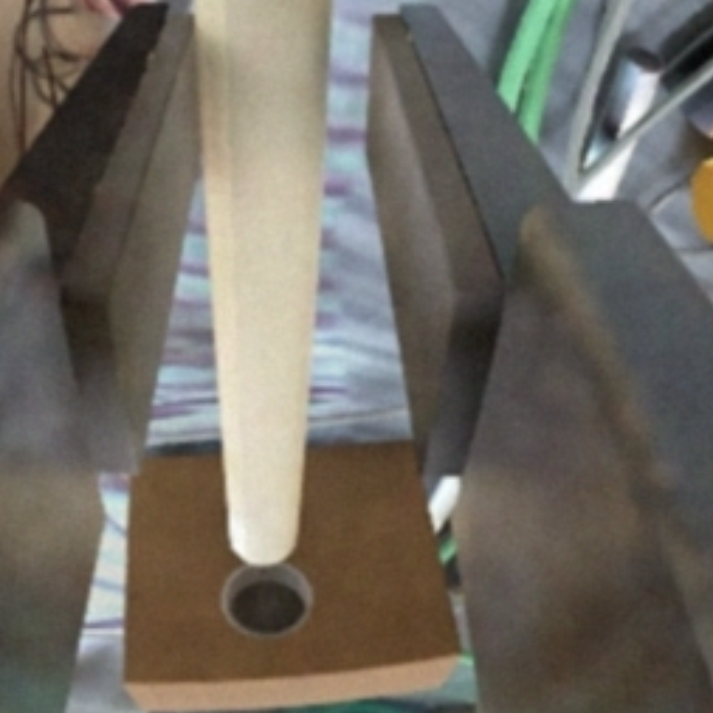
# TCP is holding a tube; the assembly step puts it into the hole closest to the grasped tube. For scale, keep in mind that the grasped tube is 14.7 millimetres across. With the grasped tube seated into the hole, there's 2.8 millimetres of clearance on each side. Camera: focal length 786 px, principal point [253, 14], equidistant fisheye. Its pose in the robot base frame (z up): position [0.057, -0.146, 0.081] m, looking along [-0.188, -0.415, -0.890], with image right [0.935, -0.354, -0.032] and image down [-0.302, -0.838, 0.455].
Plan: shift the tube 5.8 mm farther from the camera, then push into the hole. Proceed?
Not yet. That move goes the wrong way. Shift the tube 5.8 mm closer to the camera. Then push it straight in.

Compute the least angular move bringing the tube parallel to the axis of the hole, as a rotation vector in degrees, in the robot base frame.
[-2, 1, 1]

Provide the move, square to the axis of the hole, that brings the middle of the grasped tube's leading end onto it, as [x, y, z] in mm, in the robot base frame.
[0.6, -0.2, 5.8]

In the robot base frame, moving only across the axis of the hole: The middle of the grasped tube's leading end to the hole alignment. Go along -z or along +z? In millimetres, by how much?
5.8 mm +z

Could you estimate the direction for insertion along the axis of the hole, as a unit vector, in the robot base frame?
[-0.33, -0.94, 0.00]
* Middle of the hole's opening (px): [266, 598]
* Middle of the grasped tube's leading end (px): [263, 537]
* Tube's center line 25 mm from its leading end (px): [263, 492]
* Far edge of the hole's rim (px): [265, 563]
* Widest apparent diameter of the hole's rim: 83 px
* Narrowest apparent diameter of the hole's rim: 70 px
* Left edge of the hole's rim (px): [224, 599]
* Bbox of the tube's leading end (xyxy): [230, 510, 296, 566]
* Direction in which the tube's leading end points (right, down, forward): [0.01, 0.88, 0.48]
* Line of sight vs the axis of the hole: 20°
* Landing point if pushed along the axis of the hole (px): [265, 578]
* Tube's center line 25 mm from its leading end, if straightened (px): [261, 489]
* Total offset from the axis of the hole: 5.8 mm
